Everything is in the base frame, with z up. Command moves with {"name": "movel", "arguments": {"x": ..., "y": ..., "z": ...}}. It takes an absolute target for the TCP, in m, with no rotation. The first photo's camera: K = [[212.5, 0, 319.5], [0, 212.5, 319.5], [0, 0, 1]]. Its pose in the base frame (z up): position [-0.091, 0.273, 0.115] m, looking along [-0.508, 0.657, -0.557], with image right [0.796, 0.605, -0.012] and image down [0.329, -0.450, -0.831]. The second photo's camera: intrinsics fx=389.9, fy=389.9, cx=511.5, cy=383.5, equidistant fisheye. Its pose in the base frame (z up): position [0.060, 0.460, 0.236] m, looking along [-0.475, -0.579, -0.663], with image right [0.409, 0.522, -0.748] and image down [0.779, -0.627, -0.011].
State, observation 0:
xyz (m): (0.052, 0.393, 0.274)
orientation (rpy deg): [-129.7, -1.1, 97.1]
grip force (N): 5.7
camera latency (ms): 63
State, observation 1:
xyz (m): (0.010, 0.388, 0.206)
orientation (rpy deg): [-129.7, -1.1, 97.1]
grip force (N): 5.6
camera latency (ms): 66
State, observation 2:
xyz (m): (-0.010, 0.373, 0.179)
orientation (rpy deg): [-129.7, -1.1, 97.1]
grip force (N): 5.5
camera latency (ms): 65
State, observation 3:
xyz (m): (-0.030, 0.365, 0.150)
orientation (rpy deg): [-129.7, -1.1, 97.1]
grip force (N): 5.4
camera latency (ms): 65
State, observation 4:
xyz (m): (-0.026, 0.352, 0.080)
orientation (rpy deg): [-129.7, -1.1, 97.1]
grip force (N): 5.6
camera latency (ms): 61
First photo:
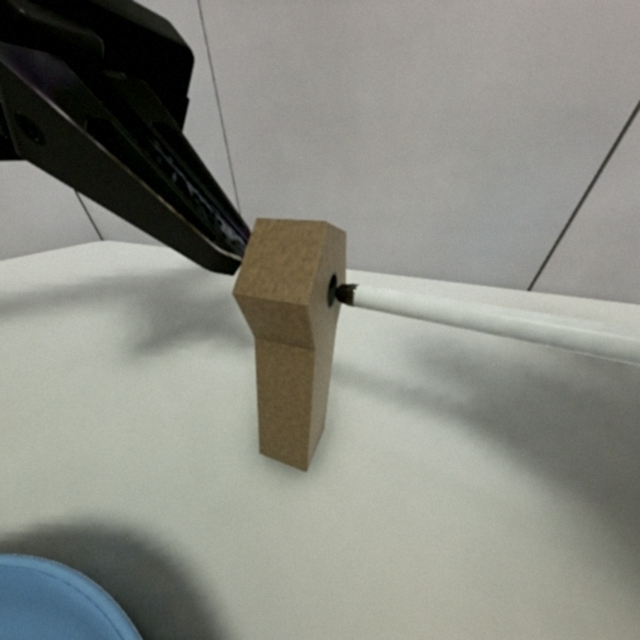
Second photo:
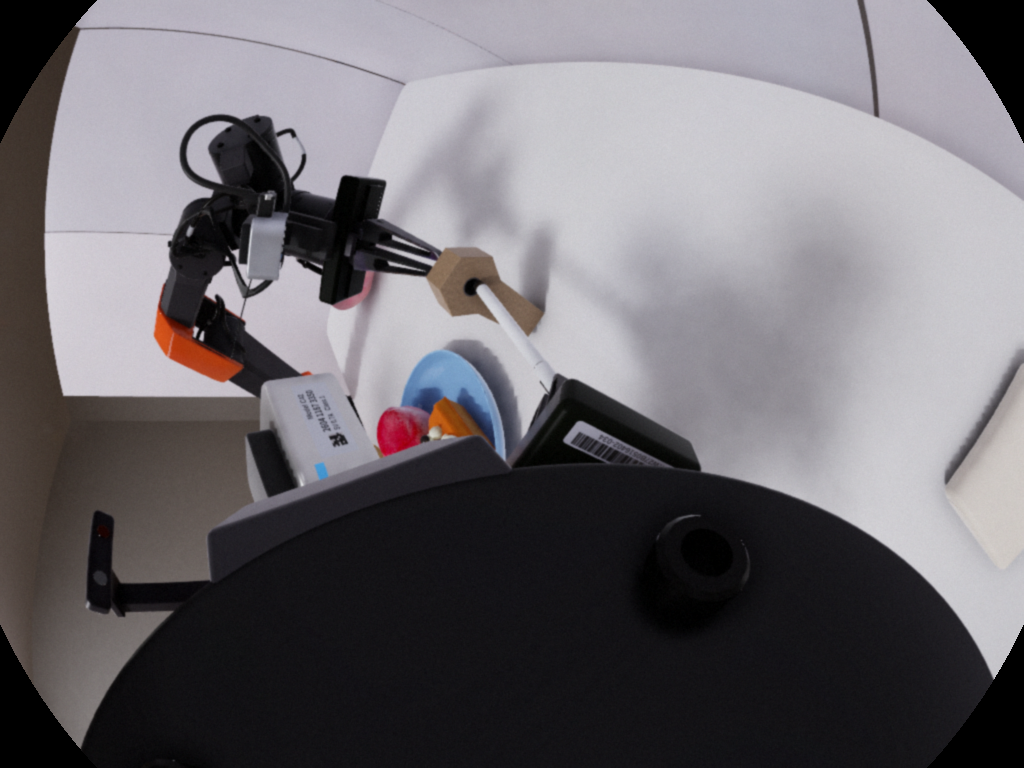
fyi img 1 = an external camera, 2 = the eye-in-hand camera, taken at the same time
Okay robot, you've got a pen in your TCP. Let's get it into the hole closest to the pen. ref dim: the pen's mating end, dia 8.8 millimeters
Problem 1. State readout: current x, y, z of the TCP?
(-0.026, 0.352, 0.080)
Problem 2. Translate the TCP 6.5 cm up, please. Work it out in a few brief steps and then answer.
Now at (-0.026, 0.352, 0.080)
Move by (0.000, 0.000, 0.065)
x: -0.026 + 0.000 = -0.026
y: 0.352 + 0.000 = 0.352
z: 0.080 + 0.065 = 0.145
Final answer: {"name": "movel", "arguments": {"x": -0.026, "y": 0.352, "z": 0.145}}
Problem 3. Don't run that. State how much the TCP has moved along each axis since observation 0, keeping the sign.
(-0.078, -0.041, -0.194)
